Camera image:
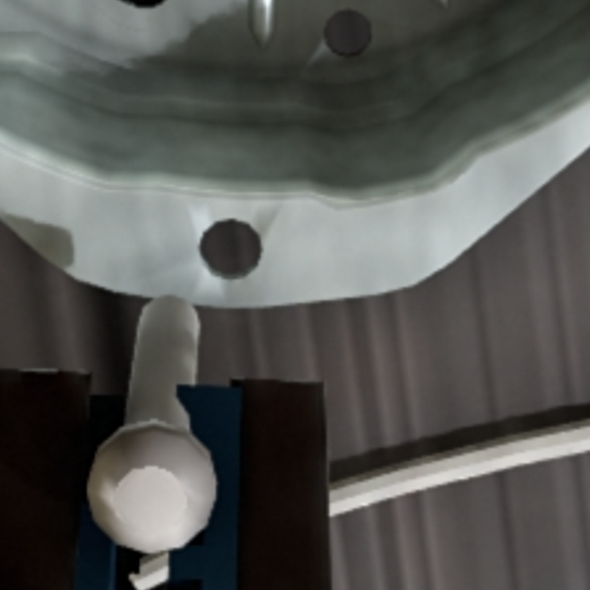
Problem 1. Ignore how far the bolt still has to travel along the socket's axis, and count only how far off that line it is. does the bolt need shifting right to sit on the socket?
yes
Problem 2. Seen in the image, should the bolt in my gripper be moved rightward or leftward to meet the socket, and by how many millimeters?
Rightward, 4.2 mm
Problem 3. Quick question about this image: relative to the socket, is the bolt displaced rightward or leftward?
It's displaced leftward.
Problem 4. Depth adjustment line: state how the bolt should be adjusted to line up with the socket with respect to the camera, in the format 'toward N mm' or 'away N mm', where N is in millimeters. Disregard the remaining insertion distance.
toward 2.4 mm
